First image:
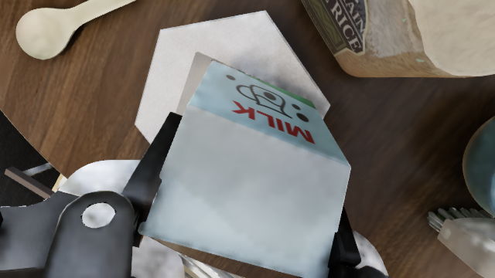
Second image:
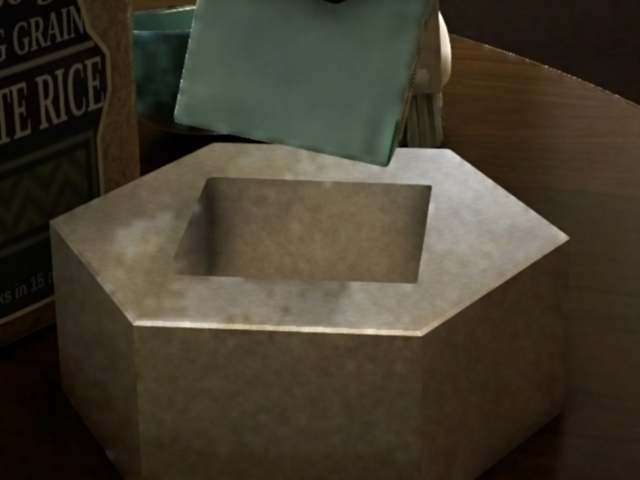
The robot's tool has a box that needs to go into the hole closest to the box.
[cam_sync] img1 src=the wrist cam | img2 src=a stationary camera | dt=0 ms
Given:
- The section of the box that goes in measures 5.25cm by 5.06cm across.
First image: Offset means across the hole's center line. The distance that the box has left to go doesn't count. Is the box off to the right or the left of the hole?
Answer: It's off to the right.
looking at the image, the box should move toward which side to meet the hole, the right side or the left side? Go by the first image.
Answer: the left side
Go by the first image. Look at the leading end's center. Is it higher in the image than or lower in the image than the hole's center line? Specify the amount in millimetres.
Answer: 2 mm lower
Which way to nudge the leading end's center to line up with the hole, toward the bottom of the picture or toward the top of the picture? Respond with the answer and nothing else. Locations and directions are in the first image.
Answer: Up
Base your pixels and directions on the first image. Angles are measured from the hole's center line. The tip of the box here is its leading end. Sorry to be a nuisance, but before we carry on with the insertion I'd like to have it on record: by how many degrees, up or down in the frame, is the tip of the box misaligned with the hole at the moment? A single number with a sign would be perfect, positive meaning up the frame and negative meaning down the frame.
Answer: +16°
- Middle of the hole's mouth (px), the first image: (223, 115)
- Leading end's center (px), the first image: (244, 124)
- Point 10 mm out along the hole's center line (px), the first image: (218, 118)
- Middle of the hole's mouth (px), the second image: (306, 227)
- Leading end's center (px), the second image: (292, 135)
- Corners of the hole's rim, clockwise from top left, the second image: (207, 176), (433, 183), (417, 283), (165, 275)
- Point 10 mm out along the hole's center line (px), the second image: (305, 187)
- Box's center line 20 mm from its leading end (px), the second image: (310, 53)
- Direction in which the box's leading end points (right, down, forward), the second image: [-0.21, 0.96, 0.17]
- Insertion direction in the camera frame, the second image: [0.01, 0.91, 0.41]
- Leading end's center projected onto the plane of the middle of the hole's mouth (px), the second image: (293, 201)
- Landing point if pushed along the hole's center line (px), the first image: (249, 118)
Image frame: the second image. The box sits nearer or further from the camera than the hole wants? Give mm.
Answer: Further, 16 mm.
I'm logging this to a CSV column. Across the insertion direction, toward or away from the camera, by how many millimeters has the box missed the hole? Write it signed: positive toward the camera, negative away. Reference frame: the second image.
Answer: -16
